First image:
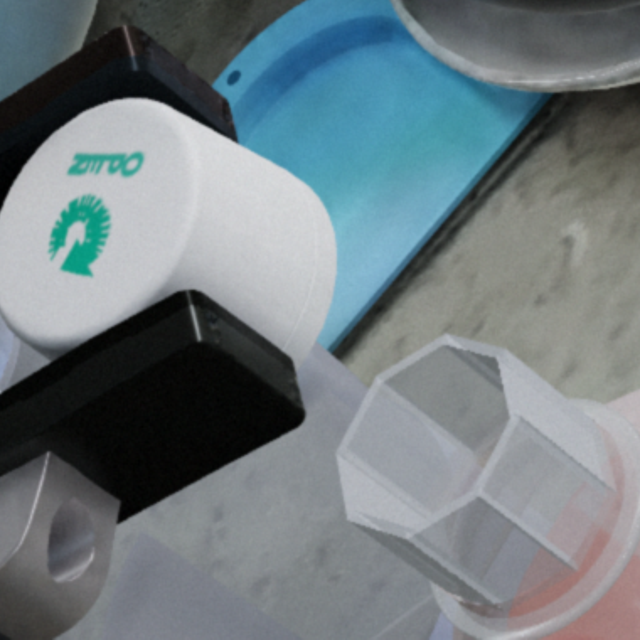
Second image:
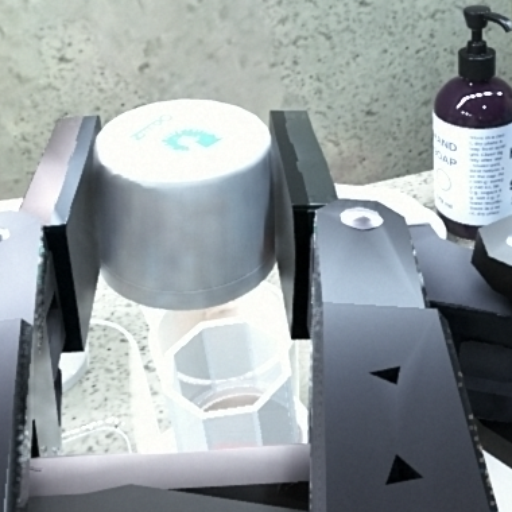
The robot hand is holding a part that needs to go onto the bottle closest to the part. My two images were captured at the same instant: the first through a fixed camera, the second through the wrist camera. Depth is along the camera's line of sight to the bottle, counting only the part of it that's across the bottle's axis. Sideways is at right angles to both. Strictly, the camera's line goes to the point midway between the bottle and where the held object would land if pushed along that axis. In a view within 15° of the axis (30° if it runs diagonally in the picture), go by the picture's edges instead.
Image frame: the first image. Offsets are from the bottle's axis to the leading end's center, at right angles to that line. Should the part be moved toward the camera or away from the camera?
toward the camera

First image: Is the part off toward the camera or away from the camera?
away from the camera

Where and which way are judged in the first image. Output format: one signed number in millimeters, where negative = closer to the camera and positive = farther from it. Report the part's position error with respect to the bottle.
5

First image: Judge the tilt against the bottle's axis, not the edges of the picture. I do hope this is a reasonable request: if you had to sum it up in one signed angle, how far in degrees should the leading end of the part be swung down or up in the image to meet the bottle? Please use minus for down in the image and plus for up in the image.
-4°

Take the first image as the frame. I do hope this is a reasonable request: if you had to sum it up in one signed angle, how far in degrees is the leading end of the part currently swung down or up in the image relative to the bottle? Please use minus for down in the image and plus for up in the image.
+4°

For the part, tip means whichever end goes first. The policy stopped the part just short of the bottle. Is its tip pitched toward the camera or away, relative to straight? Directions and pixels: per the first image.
Its tip is pitched away from the camera.

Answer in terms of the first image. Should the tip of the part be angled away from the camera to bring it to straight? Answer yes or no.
no

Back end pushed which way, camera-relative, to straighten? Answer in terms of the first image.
Away from the camera.
